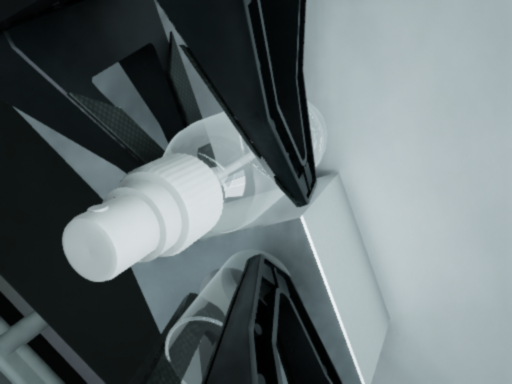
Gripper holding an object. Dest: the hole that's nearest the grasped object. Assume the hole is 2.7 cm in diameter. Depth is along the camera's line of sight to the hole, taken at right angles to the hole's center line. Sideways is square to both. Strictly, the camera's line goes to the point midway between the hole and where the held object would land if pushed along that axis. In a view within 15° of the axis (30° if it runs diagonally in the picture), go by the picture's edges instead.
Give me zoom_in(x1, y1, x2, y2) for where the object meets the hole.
zoom_in(130, 144, 370, 384)
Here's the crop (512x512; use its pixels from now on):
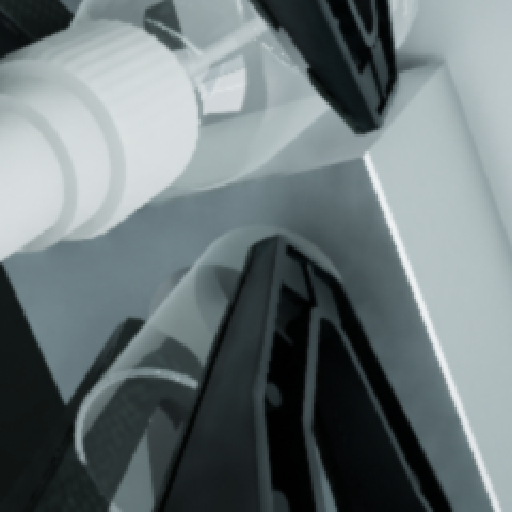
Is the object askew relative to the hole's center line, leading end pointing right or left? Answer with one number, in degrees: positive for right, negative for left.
-3
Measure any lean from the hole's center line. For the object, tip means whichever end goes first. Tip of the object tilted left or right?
Left
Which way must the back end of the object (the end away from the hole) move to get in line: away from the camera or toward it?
Away from the camera
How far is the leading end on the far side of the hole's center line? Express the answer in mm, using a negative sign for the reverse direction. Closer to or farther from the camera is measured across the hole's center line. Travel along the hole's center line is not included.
-16.0
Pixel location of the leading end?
(269, 299)
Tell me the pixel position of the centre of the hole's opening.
(223, 340)
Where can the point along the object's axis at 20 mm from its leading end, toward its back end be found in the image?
(224, 368)
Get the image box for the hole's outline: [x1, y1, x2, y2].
[148, 263, 302, 414]
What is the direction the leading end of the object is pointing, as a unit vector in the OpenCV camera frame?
[0.30, -0.29, 0.91]
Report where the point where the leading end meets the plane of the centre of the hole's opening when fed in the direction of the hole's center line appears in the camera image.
(282, 283)
